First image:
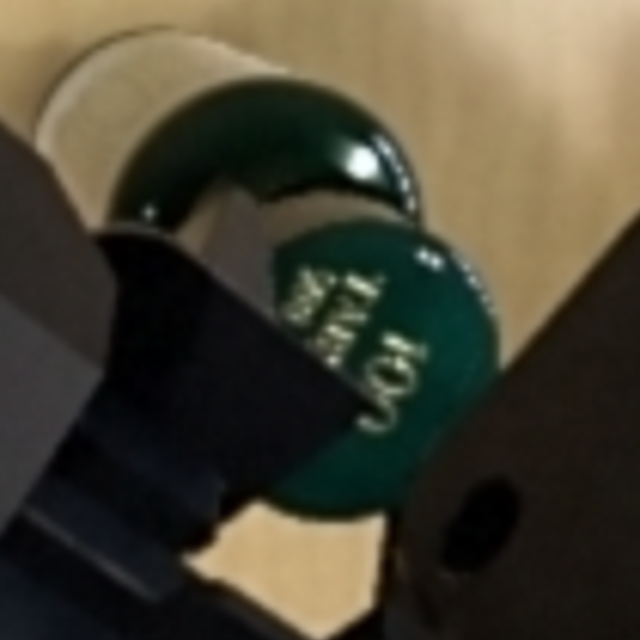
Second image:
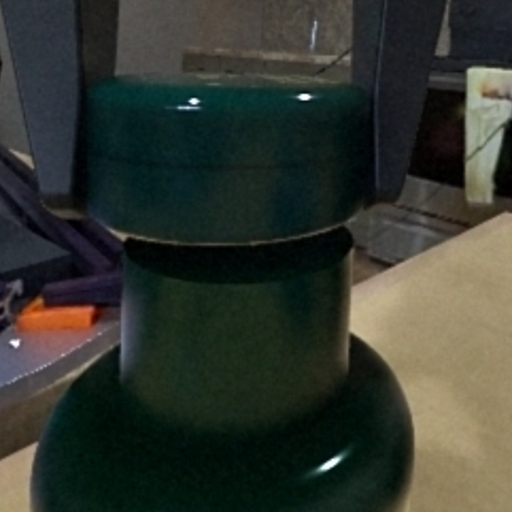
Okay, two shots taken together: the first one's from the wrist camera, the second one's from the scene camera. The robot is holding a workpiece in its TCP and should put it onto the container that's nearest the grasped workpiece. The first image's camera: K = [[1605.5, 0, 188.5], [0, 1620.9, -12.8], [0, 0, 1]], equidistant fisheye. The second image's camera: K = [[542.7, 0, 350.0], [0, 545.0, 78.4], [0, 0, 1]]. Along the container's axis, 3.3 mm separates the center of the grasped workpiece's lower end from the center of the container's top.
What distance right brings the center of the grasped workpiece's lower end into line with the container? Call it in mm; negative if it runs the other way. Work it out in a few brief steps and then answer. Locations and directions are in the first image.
Leading end at (313, 338), container at (326, 288)
Gap along the axis ≈ 3.3 mm
Pushed straight on, it lands at (305, 331)
Its miss has a component of 19.6 px left
Scale that way ≈ 7.03 px/mm
Offset = 19.6 / 7.03 = 2.8 mm
So: 2.8
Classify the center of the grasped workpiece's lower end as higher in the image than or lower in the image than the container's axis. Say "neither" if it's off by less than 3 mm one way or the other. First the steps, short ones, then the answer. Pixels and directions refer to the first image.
Leading end at (313, 338), container at (326, 288)
Gap along the axis ≈ 3.3 mm
Pushed straight on, it lands at (305, 331)
Its miss has a component of 41.6 px down in the image
Scale that way ≈ 7.16 px/mm
Offset = 41.6 / 7.16 = 5.8 mm
So: lower
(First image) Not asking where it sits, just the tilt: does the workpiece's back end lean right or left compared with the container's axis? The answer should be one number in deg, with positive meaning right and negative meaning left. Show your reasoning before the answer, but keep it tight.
Leading end at (313, 338)
10 mm back along its center line: (338, 360)
If it were straight, that would be at (338, 359)
The difference has a component of 0.1 px left
At about 7.41 px/mm, that's 0.1 / 7.41 = 0.0 mm
Its back end leans asin(0.0 / 10) = 0° that way
So: 0
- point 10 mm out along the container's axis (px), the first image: (351, 307)
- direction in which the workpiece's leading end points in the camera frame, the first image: [-0.25, -0.09, 0.97]
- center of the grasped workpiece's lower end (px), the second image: (233, 200)
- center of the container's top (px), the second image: (243, 235)
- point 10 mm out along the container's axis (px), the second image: (246, 164)
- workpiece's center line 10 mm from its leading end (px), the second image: (235, 133)
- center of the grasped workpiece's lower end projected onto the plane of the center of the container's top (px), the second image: (232, 221)
